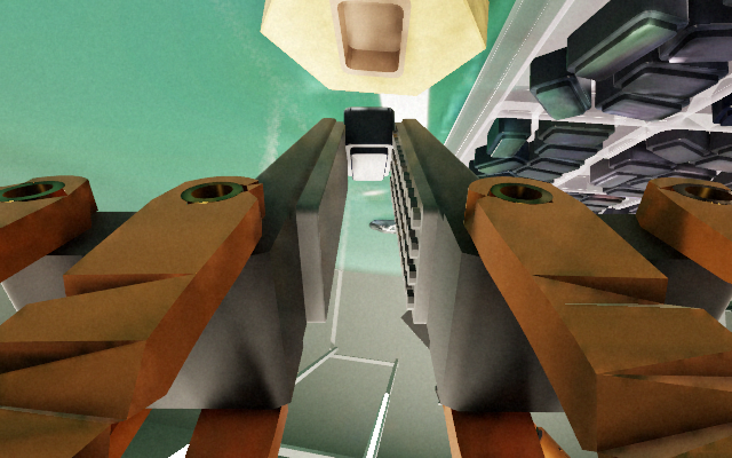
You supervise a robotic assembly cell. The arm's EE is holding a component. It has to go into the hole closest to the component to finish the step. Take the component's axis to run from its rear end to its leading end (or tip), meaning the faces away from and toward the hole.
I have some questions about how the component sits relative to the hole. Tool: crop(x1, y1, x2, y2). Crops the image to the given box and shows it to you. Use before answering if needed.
crop(280, 0, 530, 250)
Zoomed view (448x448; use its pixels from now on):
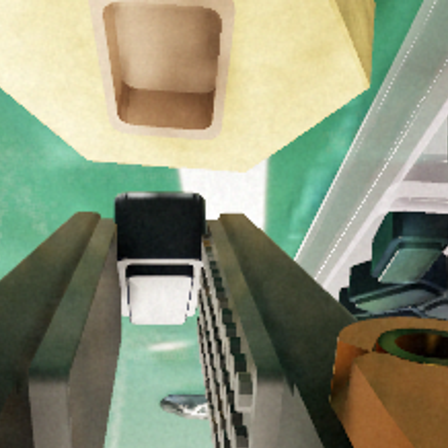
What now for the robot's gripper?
Tilt the component's rear end 6.2 degrees left and 2.0 degrees to the far side, pivoting on its leading end. Roll it 2.5 degrees counterclockwise, as seen from its rear end. Shift the component 2 mm left and 5 mm to the near side. Then push it straight in.
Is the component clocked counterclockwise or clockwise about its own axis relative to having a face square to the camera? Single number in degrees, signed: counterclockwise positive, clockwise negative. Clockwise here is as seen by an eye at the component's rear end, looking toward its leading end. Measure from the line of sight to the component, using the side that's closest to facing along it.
-1.2
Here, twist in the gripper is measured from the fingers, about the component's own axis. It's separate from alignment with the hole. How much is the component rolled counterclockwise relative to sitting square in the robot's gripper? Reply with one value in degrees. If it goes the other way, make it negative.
-1.2
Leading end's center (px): (158, 230)
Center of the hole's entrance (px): (163, 74)
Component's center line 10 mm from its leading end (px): (158, 285)
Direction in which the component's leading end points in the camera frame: [0.00, -0.98, 0.18]
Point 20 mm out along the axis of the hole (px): (151, 183)
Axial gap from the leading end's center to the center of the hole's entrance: 26 mm
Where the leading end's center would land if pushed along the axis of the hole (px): (173, 96)
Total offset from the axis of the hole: 6 mm
